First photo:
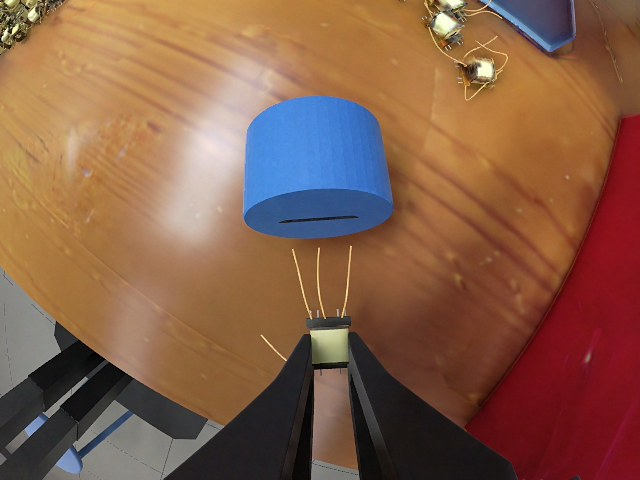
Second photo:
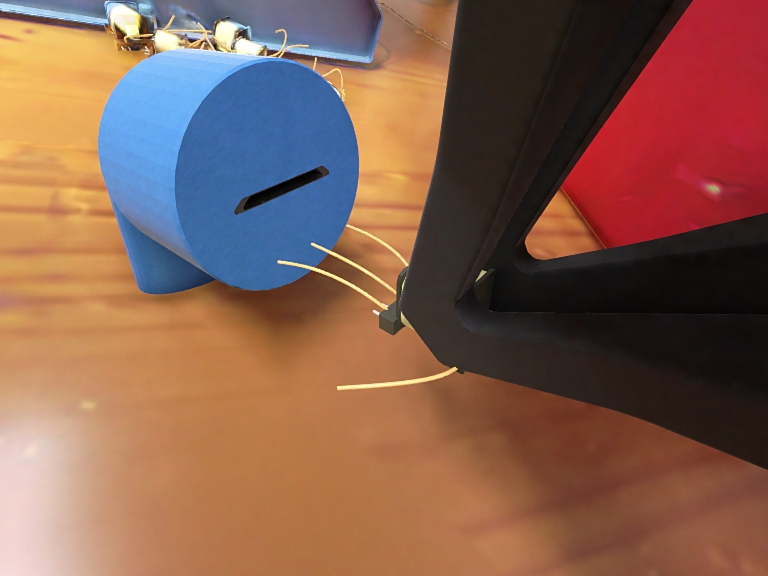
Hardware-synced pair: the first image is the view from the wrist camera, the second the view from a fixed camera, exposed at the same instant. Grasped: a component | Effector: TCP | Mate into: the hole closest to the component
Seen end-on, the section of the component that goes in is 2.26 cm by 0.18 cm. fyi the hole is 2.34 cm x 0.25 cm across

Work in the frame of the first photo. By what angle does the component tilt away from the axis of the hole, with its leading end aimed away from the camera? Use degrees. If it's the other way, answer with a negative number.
-1
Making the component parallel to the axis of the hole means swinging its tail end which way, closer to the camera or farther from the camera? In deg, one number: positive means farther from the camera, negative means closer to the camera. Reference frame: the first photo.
-1
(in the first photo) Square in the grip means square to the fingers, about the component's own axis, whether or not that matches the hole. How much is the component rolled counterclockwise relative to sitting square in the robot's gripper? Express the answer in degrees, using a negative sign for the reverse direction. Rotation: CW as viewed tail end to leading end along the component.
-1
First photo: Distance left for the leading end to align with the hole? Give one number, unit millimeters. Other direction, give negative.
0.5
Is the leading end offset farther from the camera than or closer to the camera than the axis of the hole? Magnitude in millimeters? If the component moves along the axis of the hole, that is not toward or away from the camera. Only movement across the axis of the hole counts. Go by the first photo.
farther, 12.2 mm
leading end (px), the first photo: (321, 247)
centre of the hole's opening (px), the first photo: (318, 219)
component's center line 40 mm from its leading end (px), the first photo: (327, 354)
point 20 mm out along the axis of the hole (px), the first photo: (322, 277)
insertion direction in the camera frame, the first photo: [-0.06, -0.97, 0.25]
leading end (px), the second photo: (315, 241)
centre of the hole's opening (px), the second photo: (285, 187)
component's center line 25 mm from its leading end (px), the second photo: (397, 280)
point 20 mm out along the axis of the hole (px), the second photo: (349, 210)
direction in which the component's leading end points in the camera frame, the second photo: [-0.77, -0.38, 0.51]
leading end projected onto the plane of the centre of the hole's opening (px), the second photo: (295, 233)
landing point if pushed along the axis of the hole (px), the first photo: (320, 229)
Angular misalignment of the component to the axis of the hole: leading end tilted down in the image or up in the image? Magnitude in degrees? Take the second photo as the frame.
up, 1 degree
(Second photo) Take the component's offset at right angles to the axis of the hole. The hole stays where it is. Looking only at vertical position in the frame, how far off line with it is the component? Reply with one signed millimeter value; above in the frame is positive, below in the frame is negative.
-9.3 mm
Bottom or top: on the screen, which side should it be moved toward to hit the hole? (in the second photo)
top
